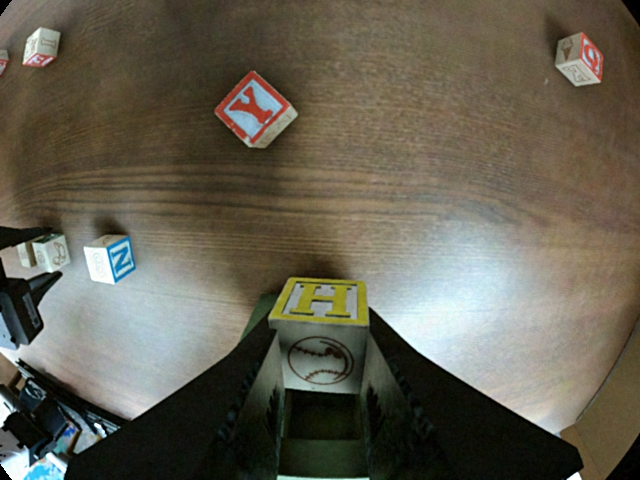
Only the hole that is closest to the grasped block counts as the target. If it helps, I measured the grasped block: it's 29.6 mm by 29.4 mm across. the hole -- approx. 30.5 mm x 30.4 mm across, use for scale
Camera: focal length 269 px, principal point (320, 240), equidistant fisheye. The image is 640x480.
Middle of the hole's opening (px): (322, 409)
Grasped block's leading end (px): (322, 364)
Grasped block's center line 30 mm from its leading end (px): (323, 298)
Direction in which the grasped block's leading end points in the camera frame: [0.00, 0.96, 0.30]
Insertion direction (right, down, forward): [0.00, 0.95, 0.31]
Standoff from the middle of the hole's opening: 20 mm
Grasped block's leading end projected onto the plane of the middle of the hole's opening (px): (322, 395)
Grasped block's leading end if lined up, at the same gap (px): (322, 378)

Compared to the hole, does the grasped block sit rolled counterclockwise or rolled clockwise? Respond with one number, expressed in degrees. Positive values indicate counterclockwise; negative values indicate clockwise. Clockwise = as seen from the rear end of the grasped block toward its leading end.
-5

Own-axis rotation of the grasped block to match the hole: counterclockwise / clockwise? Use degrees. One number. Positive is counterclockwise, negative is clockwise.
5

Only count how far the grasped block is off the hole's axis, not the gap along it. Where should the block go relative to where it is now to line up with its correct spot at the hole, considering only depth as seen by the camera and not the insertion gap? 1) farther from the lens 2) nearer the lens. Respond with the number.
2

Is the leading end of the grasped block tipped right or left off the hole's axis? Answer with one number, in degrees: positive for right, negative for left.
0

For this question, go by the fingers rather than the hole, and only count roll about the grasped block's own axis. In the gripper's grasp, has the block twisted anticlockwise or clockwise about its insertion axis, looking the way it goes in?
Clockwise

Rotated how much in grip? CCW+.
-8°

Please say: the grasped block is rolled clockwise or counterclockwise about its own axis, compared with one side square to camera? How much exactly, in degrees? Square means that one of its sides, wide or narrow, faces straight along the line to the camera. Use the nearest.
Clockwise, 6°
